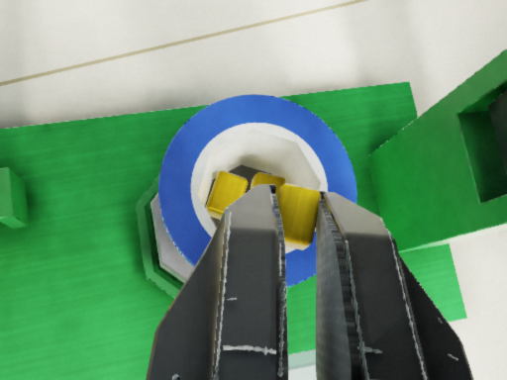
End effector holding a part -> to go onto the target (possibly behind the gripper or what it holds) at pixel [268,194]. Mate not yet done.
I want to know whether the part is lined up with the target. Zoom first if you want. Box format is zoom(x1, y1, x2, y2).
zoom(190, 100, 410, 320)
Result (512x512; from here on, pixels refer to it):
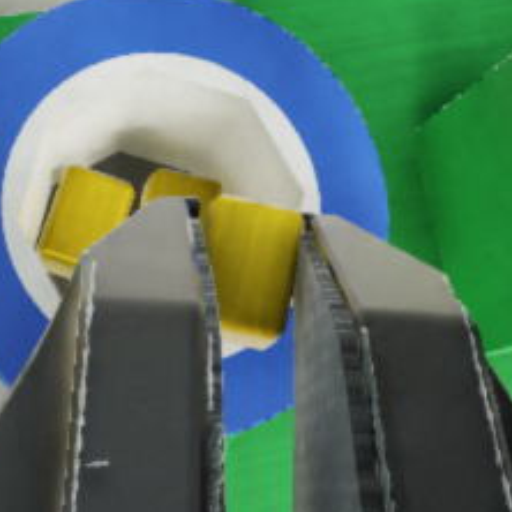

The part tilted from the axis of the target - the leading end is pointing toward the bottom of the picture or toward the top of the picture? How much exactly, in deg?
1 degree down

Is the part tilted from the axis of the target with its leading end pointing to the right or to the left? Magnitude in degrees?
8 degrees right

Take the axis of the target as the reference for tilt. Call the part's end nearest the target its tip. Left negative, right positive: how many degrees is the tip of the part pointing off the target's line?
8°

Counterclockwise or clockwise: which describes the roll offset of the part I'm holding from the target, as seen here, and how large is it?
Clockwise, 2°.

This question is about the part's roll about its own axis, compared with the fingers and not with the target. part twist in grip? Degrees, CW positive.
+9°

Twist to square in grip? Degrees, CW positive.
-9°

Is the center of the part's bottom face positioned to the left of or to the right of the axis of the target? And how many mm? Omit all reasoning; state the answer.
0 mm

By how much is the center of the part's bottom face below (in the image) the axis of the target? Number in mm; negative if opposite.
11

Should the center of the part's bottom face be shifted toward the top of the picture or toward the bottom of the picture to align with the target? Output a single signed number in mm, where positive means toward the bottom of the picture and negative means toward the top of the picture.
-11
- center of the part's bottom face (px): [239, 281]
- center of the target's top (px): [182, 220]
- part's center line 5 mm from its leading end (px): [244, 271]
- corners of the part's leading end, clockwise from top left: [206, 211], [296, 230], [273, 354], [180, 334]
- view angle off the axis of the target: 16 degrees
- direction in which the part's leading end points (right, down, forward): [-0.02, 0.23, 0.97]
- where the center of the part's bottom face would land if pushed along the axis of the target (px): [184, 321]
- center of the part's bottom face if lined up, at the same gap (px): [235, 158]
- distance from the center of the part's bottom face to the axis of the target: 11 mm
